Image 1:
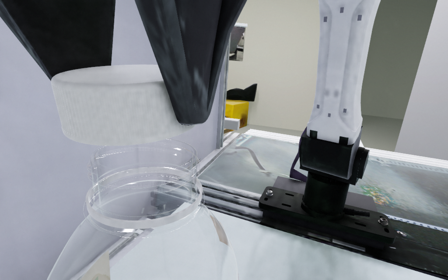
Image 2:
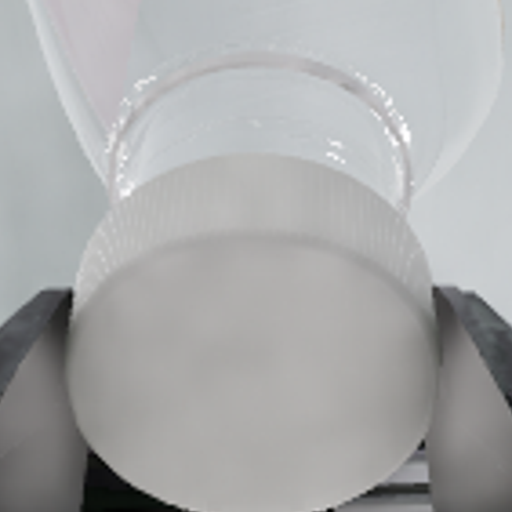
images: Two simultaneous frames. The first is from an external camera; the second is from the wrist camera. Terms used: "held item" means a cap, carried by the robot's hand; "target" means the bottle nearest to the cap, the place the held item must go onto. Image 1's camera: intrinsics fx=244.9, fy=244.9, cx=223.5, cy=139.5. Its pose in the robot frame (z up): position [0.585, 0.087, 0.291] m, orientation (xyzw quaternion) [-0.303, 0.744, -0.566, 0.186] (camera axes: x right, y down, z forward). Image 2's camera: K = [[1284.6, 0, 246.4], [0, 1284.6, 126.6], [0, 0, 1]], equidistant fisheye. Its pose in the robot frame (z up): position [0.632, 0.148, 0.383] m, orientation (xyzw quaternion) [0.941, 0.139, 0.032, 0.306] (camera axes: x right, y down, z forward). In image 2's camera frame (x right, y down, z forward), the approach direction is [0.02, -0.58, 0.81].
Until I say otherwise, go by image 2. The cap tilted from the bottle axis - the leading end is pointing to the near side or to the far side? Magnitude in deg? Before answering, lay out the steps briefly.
If it were straight, the cap would be seen about 44° from end-on
It's seen about 37° from end-on
Its back end leans 44 - 37 = 7° to the near side, so its leading end points to the far side
=> Far side, 7°

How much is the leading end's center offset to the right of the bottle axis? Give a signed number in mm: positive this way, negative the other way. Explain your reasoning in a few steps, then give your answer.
Leading end at [254, 307], bottle at [257, 264]
Gap along the axis ≈ 12.9 mm
Pushed straight on, it lands at [256, 236]
Its miss has a component of 1.7 px left
Scale that way ≈ 7.79 px/mm
Offset = 1.7 / 7.79 = 0.2 mm
=> -0.2

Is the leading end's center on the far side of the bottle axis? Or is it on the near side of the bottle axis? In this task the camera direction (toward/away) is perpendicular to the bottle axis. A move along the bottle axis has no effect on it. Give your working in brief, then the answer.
Image 2: leading end at [254, 307], bottle at [257, 264]
Image 1: leading end at [136, 119], bottle at [146, 151]
Let g be the gap along the axis, d the offset away from image 2's camera, and s the offset to the right in image 2
s ≈ -0.2 mm
In image 2 it looks 5.1 mm out along the axis: 0.67 g + 0.74 d = 5.1
In image 1 it looks 10.9 mm out along the axis: 0.94 g + 0.25 d + 0.23 s = 10.9
Solving: g = 12.9 mm, d = -4.8 mm
=> Near side
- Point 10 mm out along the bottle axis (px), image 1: [146, 125]
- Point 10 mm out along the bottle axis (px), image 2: [256, 318]
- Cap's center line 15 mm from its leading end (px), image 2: [252, 387]
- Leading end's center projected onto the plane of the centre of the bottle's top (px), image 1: [137, 155]

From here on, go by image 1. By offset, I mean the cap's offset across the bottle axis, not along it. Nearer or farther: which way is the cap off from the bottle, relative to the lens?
Nearer

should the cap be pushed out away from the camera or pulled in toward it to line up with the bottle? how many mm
pushed out away from the camera, 3.5 mm

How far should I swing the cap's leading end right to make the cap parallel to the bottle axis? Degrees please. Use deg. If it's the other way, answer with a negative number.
-5

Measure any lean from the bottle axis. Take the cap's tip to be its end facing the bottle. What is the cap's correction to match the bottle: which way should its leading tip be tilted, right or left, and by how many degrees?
Left, 5 degrees
